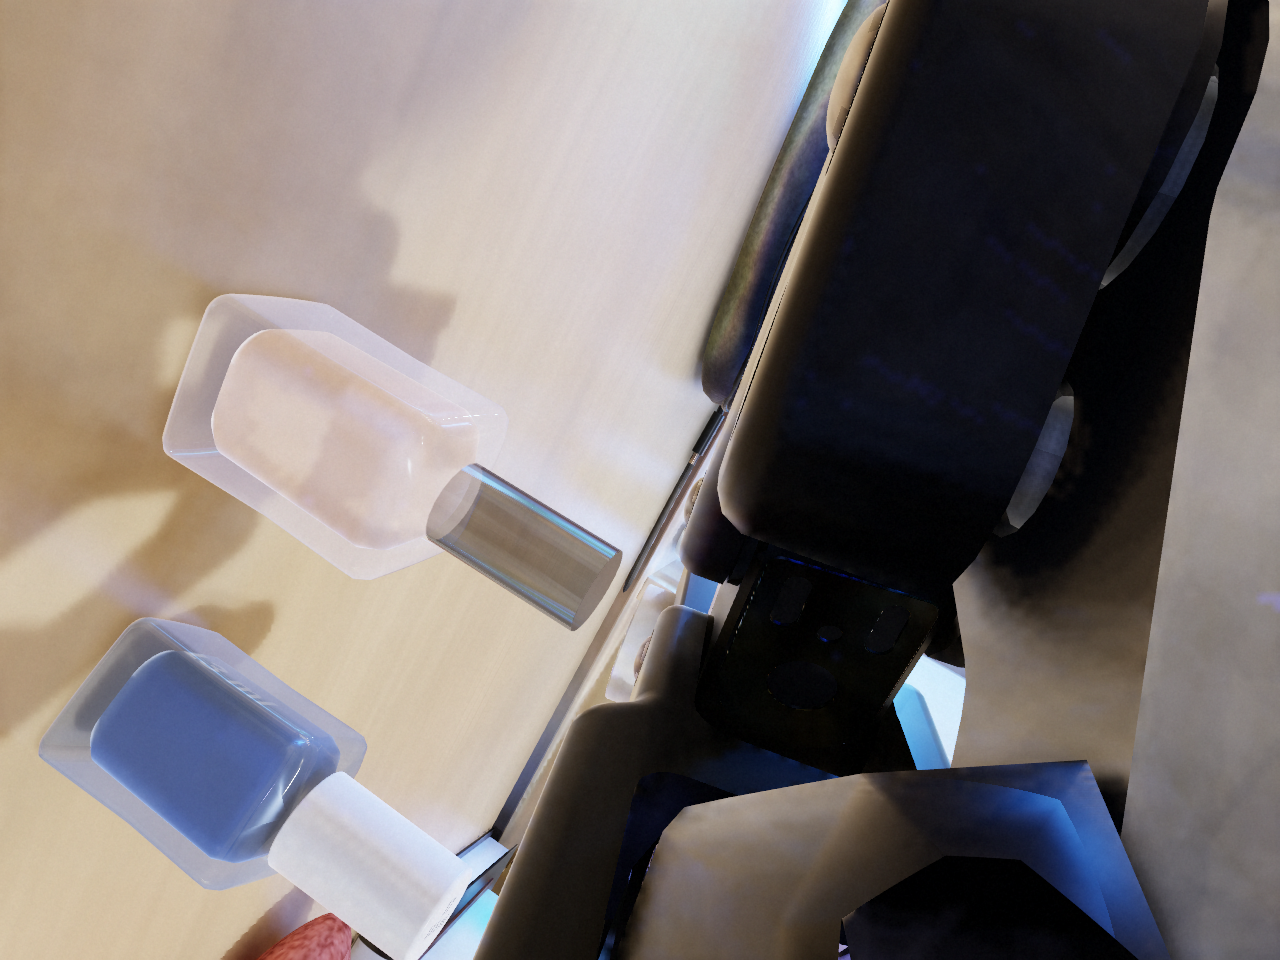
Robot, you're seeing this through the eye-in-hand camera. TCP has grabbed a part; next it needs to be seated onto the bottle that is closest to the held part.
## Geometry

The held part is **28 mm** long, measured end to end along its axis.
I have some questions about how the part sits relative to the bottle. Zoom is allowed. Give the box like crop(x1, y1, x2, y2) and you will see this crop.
crop(520, 520, 730, 730)
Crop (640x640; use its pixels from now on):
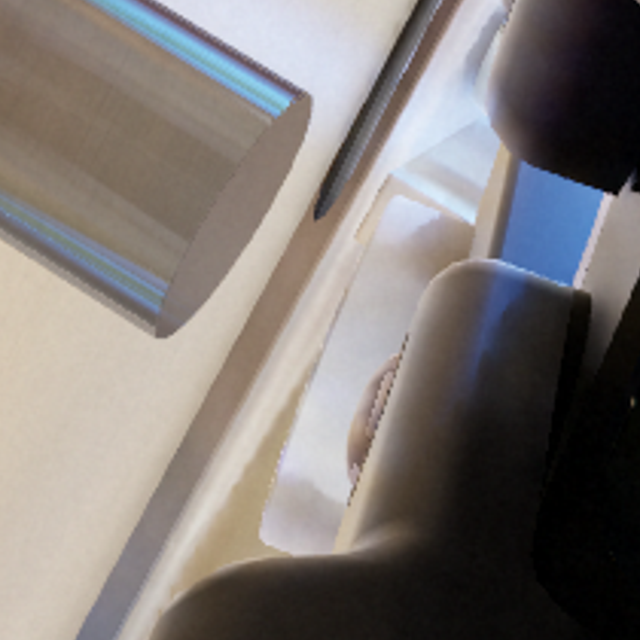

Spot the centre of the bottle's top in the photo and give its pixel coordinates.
(237, 217)

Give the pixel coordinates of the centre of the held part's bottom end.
(328, 365)

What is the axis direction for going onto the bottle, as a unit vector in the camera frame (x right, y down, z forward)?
[-0.85, -0.49, 0.20]

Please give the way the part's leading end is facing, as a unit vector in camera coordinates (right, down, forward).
[-0.93, -0.35, 0.13]

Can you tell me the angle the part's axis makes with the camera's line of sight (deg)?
86°

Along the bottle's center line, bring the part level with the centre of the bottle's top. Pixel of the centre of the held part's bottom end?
(212, 292)

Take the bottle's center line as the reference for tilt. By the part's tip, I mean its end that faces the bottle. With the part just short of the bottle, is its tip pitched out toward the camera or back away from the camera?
Out toward the camera

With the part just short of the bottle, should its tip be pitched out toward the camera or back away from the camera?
Back away from the camera

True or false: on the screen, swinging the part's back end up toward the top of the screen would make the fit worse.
True

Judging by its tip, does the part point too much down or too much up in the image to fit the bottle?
down

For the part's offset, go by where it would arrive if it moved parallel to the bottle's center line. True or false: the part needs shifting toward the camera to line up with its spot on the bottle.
True
